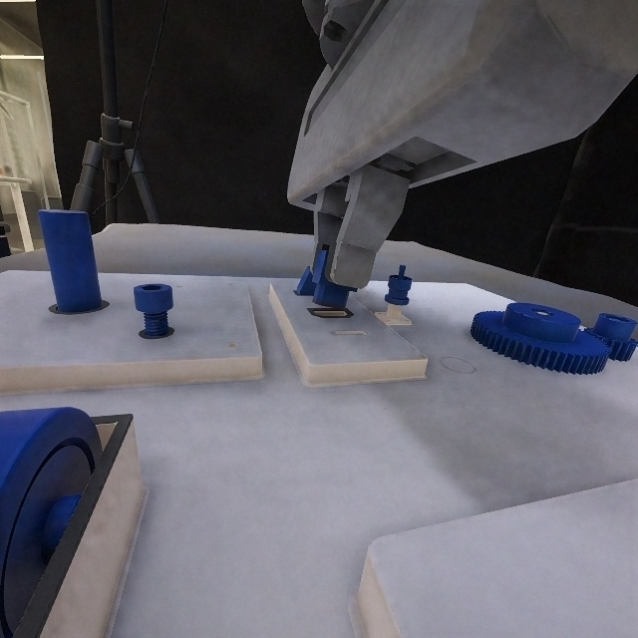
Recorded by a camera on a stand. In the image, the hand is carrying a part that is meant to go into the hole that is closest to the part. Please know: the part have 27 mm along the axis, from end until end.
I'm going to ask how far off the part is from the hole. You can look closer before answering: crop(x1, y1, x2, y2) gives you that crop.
crop(280, 270, 380, 370)
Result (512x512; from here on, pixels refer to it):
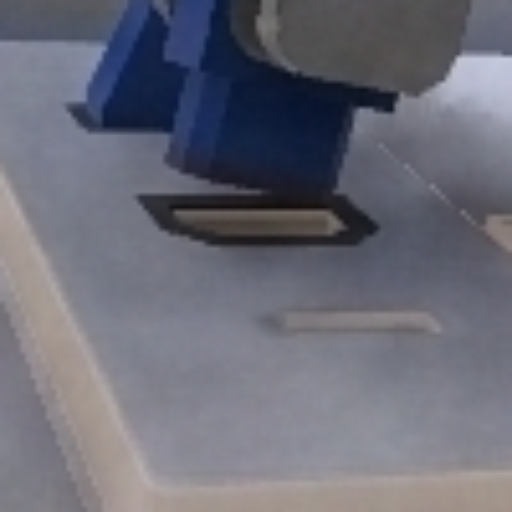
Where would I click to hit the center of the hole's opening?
(264, 218)
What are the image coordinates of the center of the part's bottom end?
(251, 185)
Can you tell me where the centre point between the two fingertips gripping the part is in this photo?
(277, 72)
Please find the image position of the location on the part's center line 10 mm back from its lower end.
(274, 89)
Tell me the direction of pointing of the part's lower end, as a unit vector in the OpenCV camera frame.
[-0.23, 0.96, 0.17]
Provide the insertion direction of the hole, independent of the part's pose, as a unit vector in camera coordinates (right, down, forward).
[-0.09, 0.93, 0.35]
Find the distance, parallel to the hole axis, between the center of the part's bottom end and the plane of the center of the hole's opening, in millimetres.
4 mm
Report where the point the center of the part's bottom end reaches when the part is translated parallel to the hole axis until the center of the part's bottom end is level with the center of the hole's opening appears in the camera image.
(246, 226)
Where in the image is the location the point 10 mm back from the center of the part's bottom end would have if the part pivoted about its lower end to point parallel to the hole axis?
(261, 90)
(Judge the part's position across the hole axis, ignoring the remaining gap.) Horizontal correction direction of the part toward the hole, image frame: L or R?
R
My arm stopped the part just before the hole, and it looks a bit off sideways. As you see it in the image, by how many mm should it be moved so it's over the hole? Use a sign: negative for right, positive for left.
-2 mm
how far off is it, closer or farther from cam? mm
closer, 3 mm
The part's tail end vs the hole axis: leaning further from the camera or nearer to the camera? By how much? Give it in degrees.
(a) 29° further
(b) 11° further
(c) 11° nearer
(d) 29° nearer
b
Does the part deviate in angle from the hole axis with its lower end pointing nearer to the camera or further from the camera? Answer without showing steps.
Nearer
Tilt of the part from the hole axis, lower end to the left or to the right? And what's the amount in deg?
8° left
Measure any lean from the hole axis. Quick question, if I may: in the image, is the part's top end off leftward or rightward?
It is off 8° rightward.
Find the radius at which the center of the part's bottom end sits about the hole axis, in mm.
4
